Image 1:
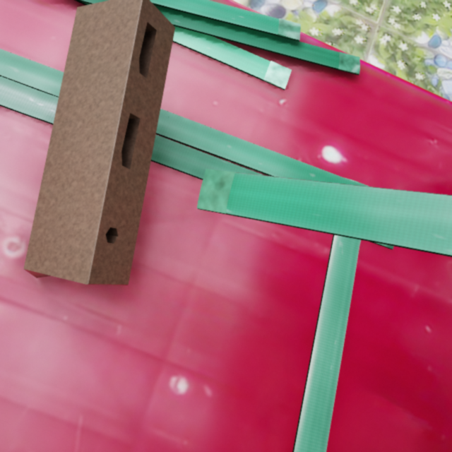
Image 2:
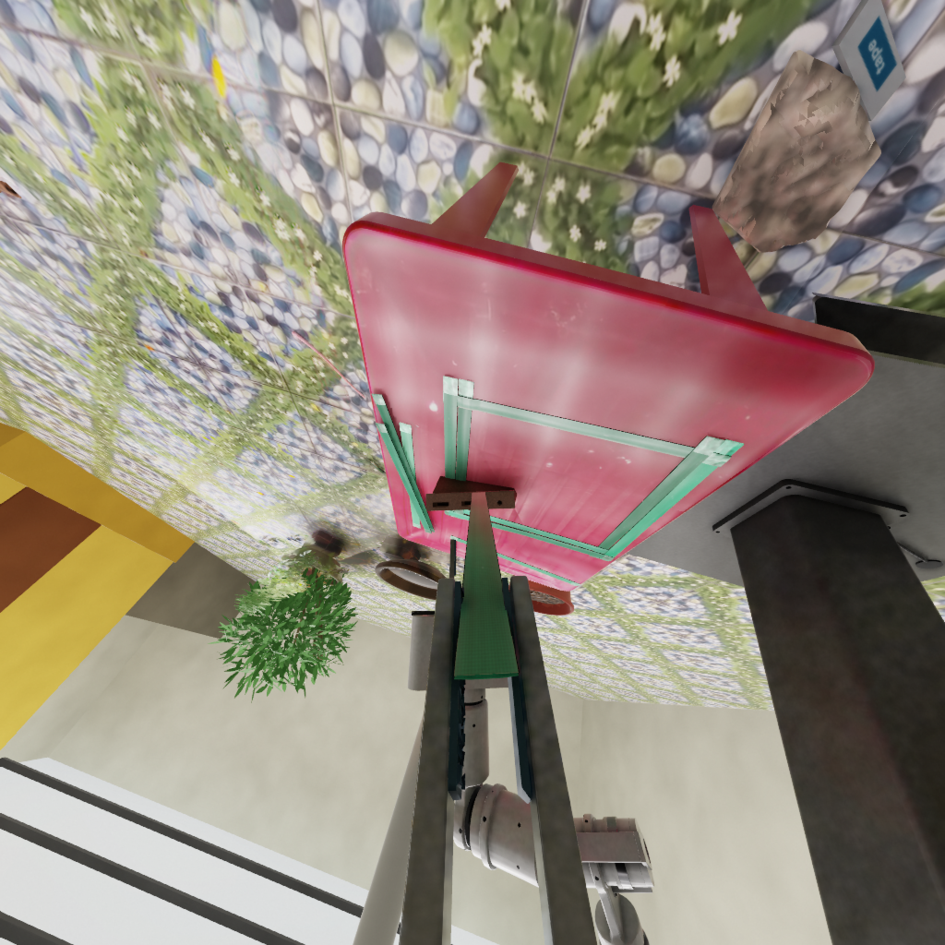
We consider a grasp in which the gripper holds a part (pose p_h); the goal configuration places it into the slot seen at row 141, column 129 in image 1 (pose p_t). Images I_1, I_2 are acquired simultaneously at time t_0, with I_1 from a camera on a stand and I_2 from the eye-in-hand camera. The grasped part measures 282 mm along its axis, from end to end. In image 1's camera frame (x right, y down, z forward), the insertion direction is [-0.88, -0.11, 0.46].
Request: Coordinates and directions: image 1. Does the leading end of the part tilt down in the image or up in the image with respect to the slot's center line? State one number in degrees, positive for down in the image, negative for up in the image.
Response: -3
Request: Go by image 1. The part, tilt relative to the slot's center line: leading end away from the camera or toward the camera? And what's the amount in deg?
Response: Away, 9°
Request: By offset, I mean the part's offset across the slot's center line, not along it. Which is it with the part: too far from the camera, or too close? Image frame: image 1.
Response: Too far from the camera, 10 mm.
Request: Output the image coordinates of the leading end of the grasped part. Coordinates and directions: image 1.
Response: (201, 188)
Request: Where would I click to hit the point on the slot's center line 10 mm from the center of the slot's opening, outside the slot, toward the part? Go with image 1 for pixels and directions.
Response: (150, 141)
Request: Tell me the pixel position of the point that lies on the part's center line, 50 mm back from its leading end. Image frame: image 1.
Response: (324, 206)
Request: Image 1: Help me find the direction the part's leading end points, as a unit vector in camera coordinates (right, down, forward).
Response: [-0.79, -0.17, 0.59]
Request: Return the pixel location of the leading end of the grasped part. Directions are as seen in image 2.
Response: (478, 492)
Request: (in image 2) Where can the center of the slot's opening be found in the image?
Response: (469, 503)
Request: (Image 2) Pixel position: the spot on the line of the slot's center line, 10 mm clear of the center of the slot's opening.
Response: (468, 504)
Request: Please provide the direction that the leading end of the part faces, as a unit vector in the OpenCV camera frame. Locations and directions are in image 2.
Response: [0.01, -0.09, 1.00]
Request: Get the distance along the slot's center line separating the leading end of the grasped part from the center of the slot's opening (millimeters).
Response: 27 mm
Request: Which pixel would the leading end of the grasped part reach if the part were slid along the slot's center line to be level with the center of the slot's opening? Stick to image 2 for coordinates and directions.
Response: (480, 492)
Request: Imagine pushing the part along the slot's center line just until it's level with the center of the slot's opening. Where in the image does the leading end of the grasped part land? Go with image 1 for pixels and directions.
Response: (145, 184)
